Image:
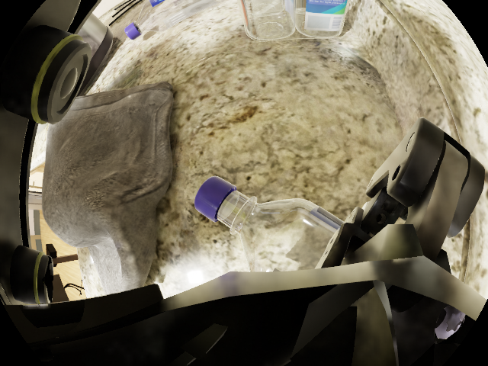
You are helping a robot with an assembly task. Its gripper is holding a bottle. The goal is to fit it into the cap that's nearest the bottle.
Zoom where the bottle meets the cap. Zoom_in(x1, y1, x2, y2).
zoom_in(170, 110, 320, 260)
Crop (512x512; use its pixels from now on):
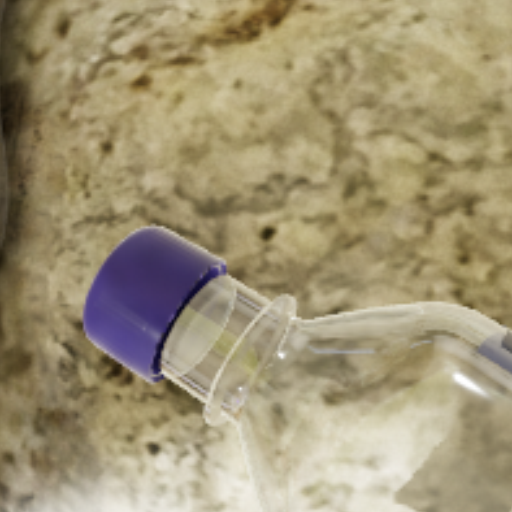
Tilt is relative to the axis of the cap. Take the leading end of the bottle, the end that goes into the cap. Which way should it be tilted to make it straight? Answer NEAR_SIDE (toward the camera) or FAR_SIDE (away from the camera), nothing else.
NEAR_SIDE
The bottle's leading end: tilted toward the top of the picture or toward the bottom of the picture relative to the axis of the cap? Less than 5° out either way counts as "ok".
ok
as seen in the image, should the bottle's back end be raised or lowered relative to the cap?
it should be raised.
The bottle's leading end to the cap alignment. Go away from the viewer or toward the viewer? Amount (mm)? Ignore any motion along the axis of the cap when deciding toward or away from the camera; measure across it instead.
Can't tell exactly from this view: probably between 2 mm toward and 9 mm away. I'd look again from closer, or from another side.
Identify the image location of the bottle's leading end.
[197, 326]
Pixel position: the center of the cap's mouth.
[189, 323]
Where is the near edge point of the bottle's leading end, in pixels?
[180, 314]
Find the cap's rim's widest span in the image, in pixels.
133 px
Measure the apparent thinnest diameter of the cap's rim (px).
31 px
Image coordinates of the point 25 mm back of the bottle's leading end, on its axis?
[295, 389]
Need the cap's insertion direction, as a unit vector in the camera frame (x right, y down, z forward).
[-0.85, -0.48, 0.20]
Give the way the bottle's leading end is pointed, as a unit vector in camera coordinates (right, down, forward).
[-0.82, -0.48, 0.32]
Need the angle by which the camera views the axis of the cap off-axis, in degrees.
77°
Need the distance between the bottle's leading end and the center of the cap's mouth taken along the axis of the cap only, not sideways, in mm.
2 mm
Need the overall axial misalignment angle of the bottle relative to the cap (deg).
7°
